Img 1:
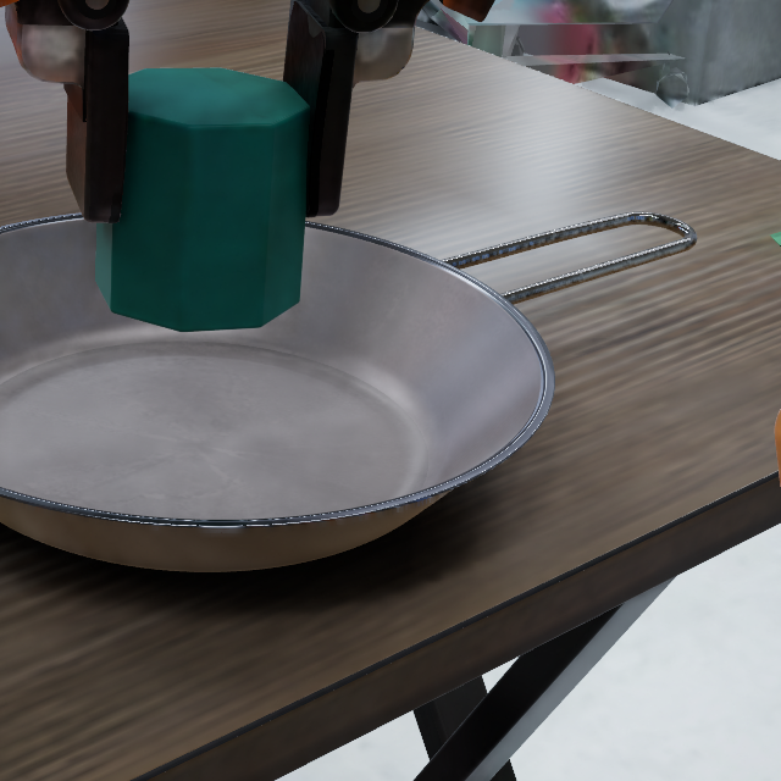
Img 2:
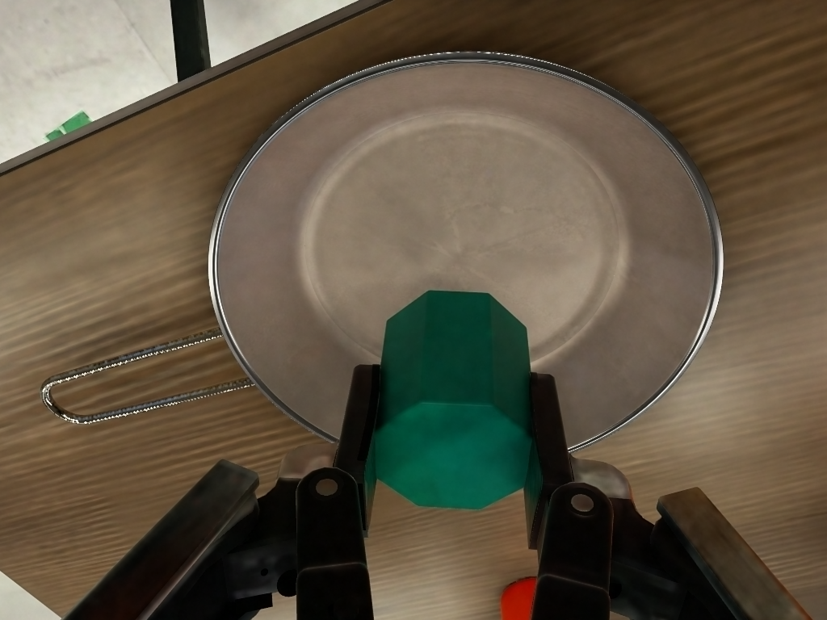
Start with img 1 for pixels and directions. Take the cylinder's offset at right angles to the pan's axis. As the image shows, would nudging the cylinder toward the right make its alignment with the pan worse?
No
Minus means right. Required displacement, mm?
-1.2 mm
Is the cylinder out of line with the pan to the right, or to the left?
left
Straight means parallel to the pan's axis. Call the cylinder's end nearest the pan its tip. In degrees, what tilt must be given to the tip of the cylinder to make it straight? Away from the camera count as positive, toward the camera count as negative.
+2°
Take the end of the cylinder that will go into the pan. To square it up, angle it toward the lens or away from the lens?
Away from the lens
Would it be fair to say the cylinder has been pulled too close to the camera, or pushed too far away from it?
pushed
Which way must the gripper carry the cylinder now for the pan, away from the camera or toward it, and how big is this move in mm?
Toward the camera, 8.8 mm.
